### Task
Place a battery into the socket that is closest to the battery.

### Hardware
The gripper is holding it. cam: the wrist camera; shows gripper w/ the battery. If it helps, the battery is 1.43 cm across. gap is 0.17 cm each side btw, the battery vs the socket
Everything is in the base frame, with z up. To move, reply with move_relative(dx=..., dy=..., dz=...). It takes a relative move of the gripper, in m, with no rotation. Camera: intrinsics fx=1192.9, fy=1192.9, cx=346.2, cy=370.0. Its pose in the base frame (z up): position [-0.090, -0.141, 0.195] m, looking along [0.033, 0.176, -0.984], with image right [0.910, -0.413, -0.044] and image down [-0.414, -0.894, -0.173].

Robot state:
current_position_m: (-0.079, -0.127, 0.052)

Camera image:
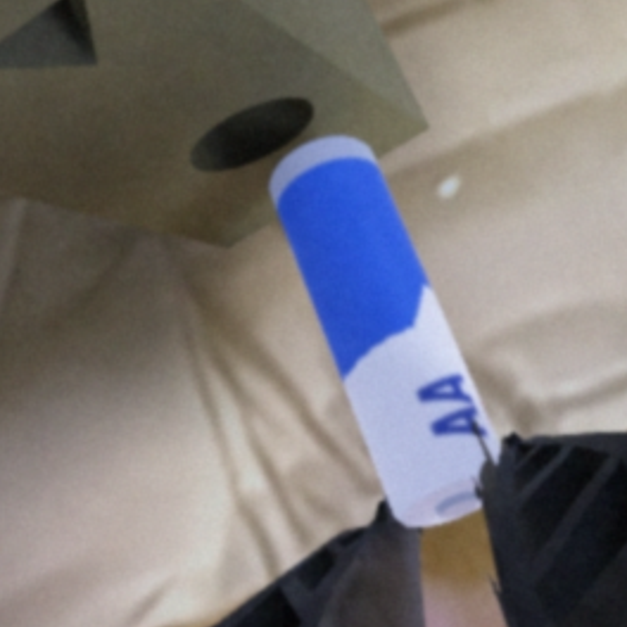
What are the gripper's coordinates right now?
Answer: (-0.079, -0.127, 0.052)
